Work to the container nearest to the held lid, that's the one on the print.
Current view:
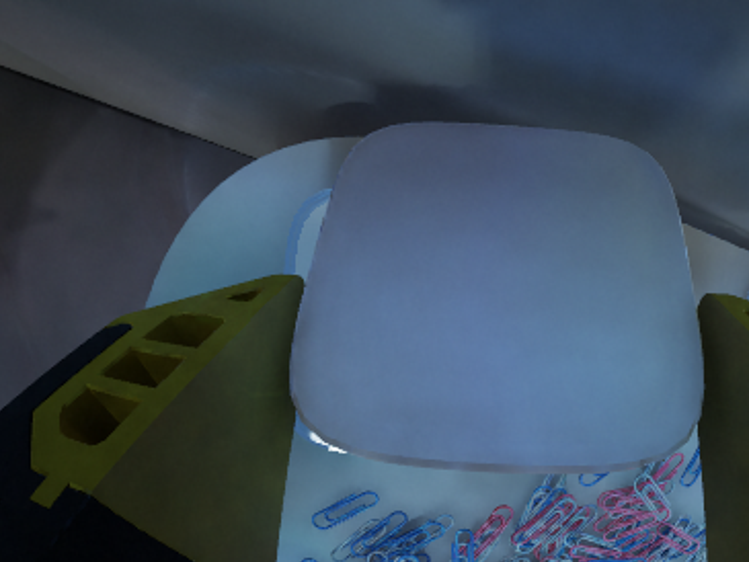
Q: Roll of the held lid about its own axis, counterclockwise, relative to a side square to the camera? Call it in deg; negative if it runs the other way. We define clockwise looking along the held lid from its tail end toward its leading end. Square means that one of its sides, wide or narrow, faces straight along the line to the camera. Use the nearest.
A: 4
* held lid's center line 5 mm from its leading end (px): [504, 264]
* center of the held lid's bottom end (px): [503, 276]

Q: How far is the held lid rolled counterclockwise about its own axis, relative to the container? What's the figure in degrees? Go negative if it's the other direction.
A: 0
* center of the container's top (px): [417, 335]
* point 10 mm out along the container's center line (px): [416, 344]
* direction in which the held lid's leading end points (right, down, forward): [-0.05, 0.52, 0.85]

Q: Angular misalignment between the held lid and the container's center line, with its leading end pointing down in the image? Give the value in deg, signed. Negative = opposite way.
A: 34

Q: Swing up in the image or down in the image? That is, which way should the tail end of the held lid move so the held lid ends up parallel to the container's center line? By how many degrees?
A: 34° down
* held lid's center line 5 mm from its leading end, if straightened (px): [507, 279]

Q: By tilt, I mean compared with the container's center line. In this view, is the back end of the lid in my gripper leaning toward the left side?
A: Yes

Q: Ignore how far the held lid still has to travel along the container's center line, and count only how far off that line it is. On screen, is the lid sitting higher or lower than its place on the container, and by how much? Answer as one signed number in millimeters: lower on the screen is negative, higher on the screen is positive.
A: +18.1 mm

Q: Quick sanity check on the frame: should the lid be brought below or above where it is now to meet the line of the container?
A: Below

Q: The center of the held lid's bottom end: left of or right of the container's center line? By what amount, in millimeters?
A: 18.6 mm right

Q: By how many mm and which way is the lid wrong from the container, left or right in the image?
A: 18.6 mm right

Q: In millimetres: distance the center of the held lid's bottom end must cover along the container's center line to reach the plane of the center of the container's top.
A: Can't tell exactly when looking along the axis: probably 15 to 29 mm. A look from the side would settle it.
